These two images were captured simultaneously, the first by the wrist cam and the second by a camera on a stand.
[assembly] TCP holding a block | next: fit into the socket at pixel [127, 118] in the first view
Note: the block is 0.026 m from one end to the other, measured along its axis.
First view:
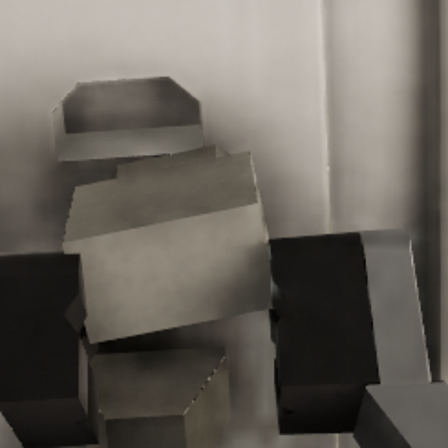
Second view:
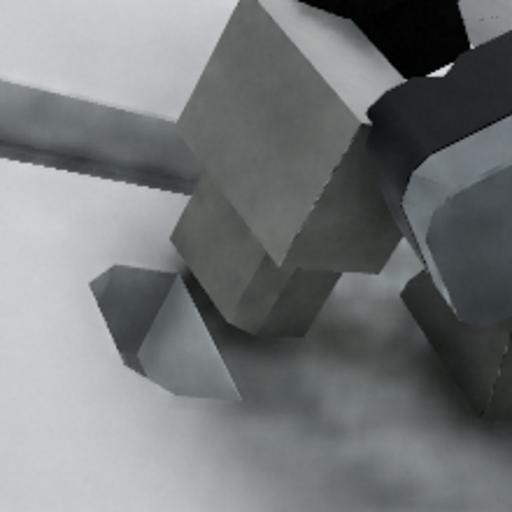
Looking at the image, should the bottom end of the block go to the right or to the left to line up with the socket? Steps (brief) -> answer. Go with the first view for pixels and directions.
Leading end at (173, 184), socket at (127, 118)
Gap along the axis ≈ 2.8 mm
Pushed straight in, it lands at (173, 176)
Its miss has a component of 50.8 px to the right
Scale that way ≈ 7.87 px/mm
Offset = 50.8 / 7.87 = 6.5 mm
Answer: Left
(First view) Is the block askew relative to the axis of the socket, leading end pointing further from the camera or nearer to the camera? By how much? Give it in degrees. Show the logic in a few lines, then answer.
If it were straight, the block would be seen about 21° from end-on
It's seen about 21° from end-on
Its back end leans 21 - 21 = 0°
Answer: 0 deg
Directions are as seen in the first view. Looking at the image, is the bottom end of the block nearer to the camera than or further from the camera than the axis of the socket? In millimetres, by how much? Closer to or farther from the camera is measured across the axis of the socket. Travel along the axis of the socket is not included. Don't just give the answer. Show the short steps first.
The first view: leading end at (173, 184), socket at (127, 118)
The second view: leading end at (232, 281), socket at (159, 327)
Let g be the gap along the axis, d the offset away from the first view's camera, and s the offset to the right in the first view
s ≈ 6.5 mm
In the first view it looks 7.4 mm out along the axis: 0.3 g + 0.95 d - 0.07 s = 7.4
In the second view it looks 7.2 mm out along the axis: 0.84 g + 0.23 d + 0.5 s = 7.2
Solving: g = 2.7 mm, d = 7.4 mm
Answer: Further, 7.4 mm
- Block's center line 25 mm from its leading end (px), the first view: (172, 270)
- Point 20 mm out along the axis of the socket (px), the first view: (119, 173)
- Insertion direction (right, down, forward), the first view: [0.02, -0.34, 0.94]
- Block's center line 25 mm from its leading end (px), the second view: (347, 76)
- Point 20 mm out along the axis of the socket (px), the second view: (248, 157)
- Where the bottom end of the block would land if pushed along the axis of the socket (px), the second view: (220, 302)
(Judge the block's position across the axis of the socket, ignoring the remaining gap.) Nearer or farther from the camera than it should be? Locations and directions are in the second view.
farther
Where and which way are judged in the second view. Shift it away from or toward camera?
Toward
